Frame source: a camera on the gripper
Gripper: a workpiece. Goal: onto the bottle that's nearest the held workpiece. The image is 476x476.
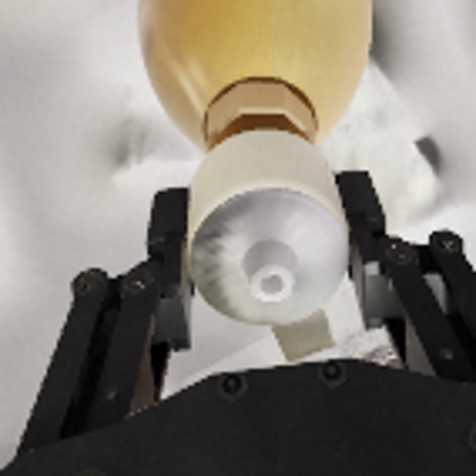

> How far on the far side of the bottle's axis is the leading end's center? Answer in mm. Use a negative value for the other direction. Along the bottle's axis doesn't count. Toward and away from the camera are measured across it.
1.9
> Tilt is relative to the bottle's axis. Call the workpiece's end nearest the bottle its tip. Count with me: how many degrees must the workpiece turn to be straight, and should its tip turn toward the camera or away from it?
5 degrees, toward the camera.
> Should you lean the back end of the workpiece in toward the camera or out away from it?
away
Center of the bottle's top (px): (261, 156)
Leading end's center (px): (263, 193)
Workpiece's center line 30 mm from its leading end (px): (271, 280)
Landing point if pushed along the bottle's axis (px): (261, 162)
